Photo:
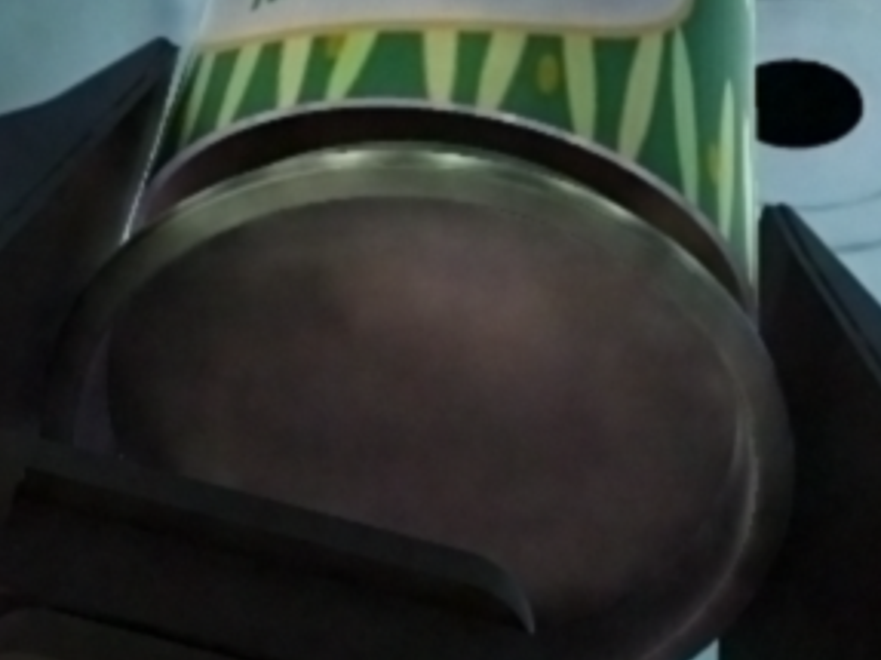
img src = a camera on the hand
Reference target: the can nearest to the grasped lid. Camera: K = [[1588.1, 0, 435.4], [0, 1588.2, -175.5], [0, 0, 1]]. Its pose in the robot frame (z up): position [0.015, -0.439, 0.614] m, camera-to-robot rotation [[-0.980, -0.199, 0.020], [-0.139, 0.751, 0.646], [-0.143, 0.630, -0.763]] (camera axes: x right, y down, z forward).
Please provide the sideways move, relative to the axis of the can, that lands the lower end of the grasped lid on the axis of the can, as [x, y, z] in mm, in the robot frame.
[-0.2, 1.1, 0.0]
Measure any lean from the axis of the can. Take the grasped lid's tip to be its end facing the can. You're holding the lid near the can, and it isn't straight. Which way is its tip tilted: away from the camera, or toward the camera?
away
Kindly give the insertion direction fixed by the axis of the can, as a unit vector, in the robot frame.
[0.00, 0.00, -1.00]
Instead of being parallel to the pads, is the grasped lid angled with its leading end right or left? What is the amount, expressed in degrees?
left, 1.3 degrees
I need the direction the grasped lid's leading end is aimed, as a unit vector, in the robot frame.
[0.03, 0.28, -0.96]
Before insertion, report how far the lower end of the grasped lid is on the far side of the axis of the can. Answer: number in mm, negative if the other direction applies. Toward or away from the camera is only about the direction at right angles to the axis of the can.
-1.1
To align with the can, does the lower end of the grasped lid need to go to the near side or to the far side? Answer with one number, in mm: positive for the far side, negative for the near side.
+1.1
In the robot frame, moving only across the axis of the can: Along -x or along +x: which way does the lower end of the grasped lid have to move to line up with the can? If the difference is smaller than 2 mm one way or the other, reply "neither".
neither
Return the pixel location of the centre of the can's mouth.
(436, 308)
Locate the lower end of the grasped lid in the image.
(419, 398)
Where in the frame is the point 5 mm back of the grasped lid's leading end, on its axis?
(415, 440)
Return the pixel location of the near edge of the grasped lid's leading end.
(458, 141)
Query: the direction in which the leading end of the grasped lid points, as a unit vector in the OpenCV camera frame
[0.07, -0.40, 0.91]
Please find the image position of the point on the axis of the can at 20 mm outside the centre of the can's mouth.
(403, 505)
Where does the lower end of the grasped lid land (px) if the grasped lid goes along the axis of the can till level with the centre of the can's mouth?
(435, 302)
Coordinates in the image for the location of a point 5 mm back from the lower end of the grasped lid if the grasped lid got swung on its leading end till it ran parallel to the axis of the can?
(411, 449)
